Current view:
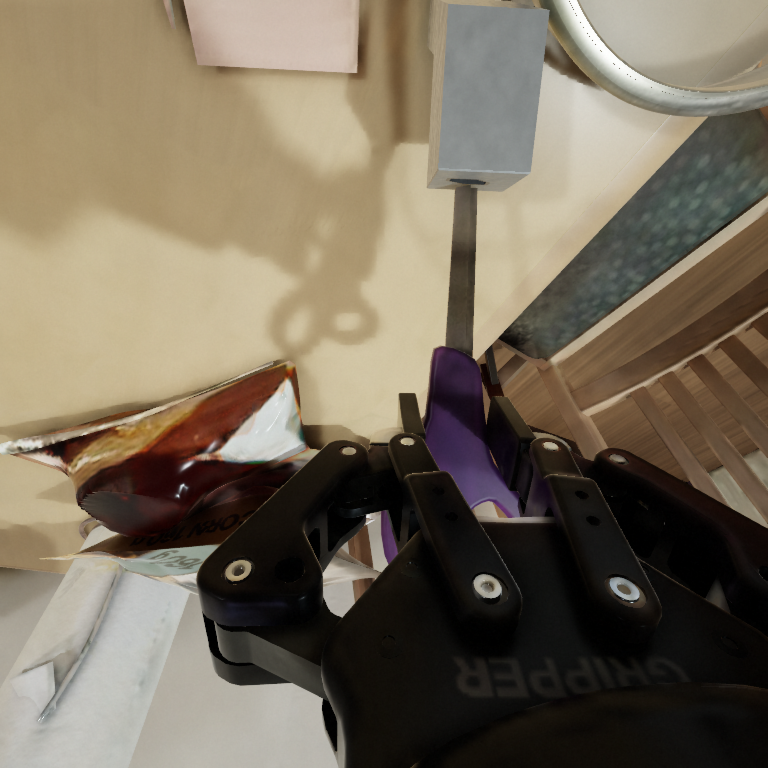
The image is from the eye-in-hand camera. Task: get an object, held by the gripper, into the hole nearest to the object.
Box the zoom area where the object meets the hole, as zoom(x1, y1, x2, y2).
zoom(400, 170, 540, 310)
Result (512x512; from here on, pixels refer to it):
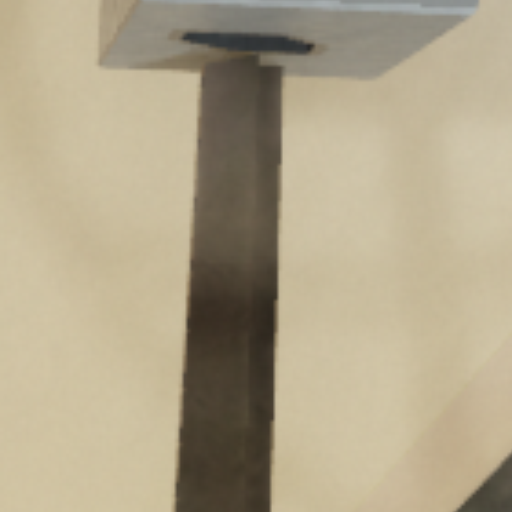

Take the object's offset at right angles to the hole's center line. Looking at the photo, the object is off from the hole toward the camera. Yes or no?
No

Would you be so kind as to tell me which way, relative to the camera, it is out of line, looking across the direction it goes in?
Away from the camera

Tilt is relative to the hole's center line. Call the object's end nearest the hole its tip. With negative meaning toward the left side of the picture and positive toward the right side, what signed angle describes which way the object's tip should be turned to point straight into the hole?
+3°

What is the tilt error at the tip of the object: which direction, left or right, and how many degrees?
Left, 3°
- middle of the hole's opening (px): (248, 43)
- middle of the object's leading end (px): (242, 57)
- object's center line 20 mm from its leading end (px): (235, 249)
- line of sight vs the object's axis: 73°

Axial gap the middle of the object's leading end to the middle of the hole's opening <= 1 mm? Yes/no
yes
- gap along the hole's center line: 0.5 mm
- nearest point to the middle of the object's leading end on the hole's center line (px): (247, 48)
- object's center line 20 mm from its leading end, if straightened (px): (227, 252)
